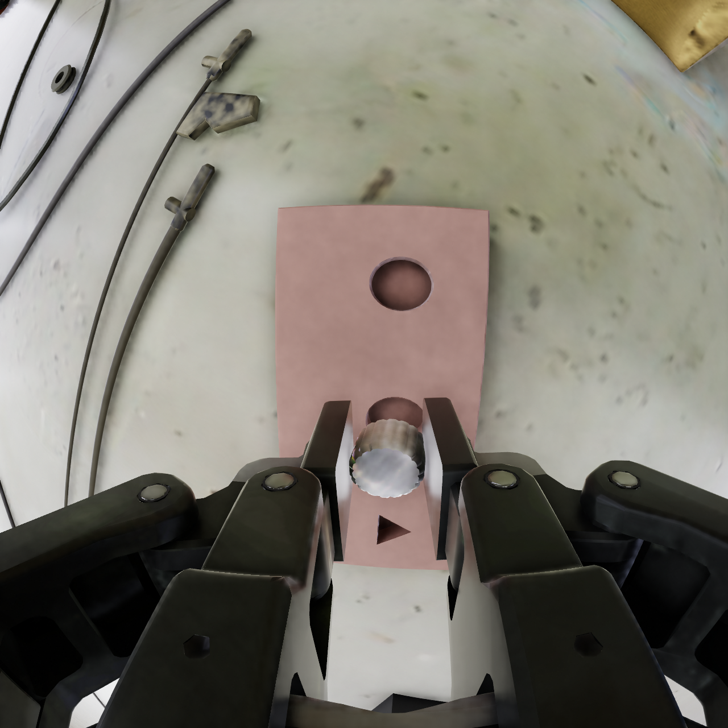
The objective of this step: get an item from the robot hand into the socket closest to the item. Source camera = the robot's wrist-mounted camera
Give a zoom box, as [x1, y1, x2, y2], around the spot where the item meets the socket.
[310, 350, 460, 500]
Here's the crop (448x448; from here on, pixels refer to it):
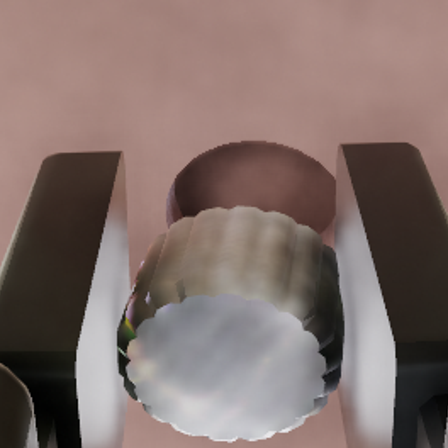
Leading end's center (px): (242, 288)
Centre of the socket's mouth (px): (256, 214)
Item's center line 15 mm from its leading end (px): (230, 365)
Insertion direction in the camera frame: [0.11, -0.18, 0.98]
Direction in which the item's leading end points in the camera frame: [0.13, -0.18, 0.97]
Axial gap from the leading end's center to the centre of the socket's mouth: 25.0 mm
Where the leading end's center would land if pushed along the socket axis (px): (251, 199)
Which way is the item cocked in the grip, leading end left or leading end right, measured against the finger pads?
Right
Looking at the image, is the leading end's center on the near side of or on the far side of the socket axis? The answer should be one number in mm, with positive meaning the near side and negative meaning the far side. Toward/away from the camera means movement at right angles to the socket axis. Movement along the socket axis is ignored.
1.8
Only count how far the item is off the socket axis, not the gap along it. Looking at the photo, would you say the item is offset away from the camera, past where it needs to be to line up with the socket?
No
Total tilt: 1°
